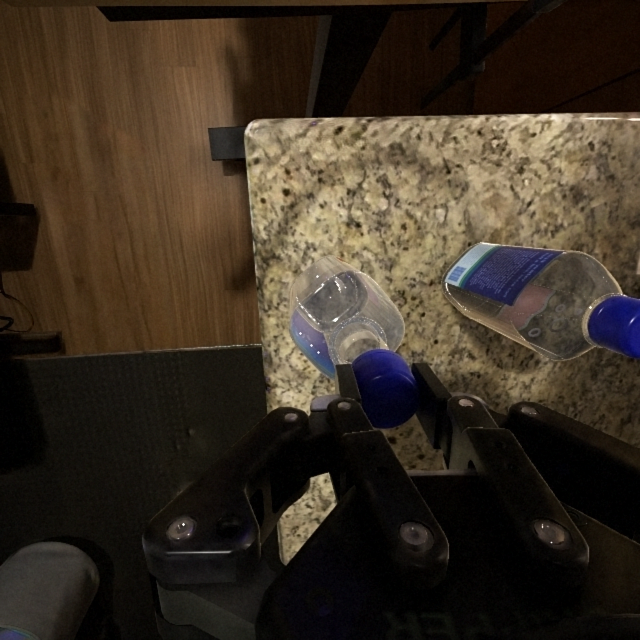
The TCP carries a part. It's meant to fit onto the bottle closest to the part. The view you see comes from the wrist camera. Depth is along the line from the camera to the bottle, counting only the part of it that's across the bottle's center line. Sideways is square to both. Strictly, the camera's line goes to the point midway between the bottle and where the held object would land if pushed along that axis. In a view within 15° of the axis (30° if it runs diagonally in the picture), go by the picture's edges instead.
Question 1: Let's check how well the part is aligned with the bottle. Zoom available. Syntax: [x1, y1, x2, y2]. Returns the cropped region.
[310, 300, 450, 440]
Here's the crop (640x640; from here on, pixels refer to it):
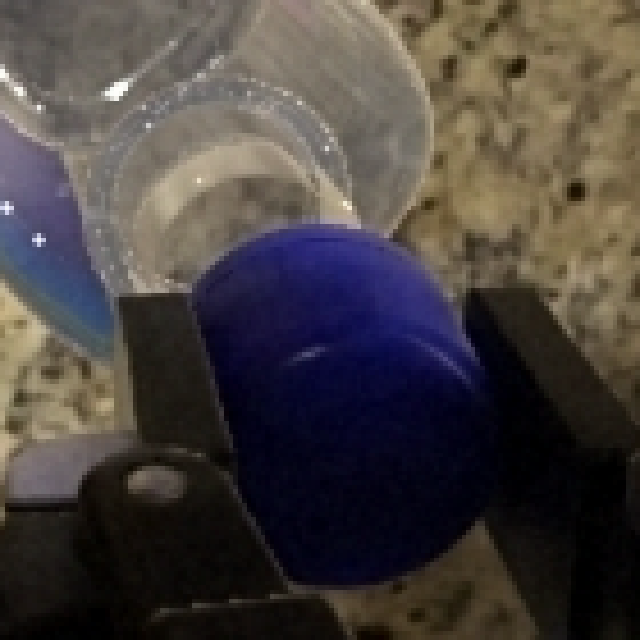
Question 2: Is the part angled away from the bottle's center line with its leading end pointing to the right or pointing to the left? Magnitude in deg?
5 deg right
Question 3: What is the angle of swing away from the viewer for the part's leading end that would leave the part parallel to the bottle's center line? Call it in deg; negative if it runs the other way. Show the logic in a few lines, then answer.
If it were straight, the part would be seen about 28° from end-on
It's seen about 31° from end-on
Its tail end leans 31 - 28 = 3° away from the viewer, so its leading end points toward the viewer
So: 3
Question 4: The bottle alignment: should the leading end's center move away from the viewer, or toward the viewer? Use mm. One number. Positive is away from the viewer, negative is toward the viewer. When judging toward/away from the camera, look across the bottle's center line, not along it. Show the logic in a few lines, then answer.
Leading end at [310, 353], bottle at [253, 271]
Gap along the axis ≈ 5.1 mm
Pushed straight on, it lands at [299, 334]
Its miss has a component of 77.3 px away from the viewer
Scale that way ≈ 8.46 px/mm
Offset = 77.3 / 8.46 = 9.1 mm
So: -9.1
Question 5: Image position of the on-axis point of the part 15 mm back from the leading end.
[338, 430]
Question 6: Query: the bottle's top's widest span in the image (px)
235
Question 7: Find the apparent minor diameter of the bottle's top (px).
214
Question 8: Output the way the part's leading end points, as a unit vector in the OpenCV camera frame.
[-0.03, -0.34, 0.94]
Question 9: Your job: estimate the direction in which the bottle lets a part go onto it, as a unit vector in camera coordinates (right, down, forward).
[-0.08, -0.26, 0.96]
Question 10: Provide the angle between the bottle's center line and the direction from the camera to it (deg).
24
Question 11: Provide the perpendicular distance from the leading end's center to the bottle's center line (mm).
9.2
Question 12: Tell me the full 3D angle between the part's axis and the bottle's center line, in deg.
6
